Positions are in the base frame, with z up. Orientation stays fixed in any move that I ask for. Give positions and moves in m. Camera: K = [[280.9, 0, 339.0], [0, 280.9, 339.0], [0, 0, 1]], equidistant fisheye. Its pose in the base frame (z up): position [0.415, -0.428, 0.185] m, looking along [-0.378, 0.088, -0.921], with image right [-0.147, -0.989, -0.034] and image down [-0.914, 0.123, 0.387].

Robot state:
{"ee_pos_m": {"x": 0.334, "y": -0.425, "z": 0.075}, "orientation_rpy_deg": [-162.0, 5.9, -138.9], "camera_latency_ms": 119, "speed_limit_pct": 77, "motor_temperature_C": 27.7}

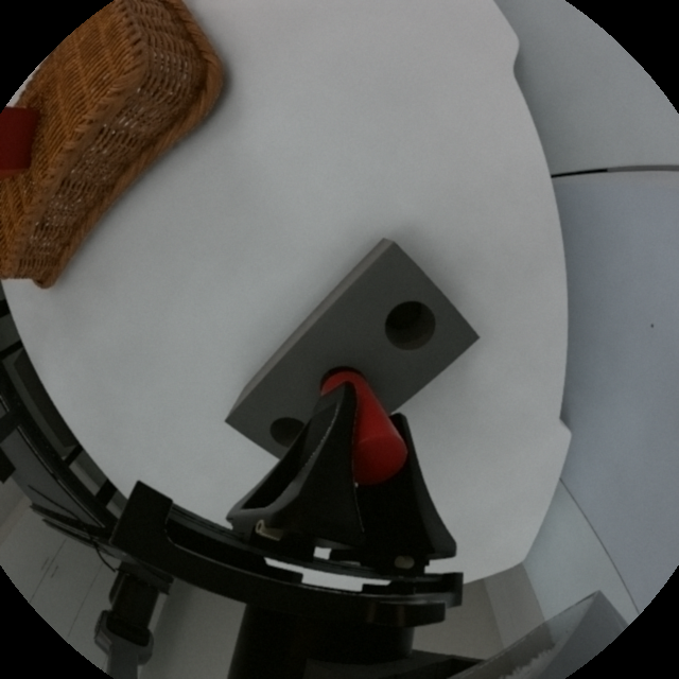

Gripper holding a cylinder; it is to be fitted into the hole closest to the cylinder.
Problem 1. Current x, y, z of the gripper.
{"x": 0.334, "y": -0.425, "z": 0.075}
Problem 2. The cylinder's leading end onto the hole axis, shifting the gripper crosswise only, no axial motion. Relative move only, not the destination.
{"x": 0.000, "y": 0.000, "z": 0.000}
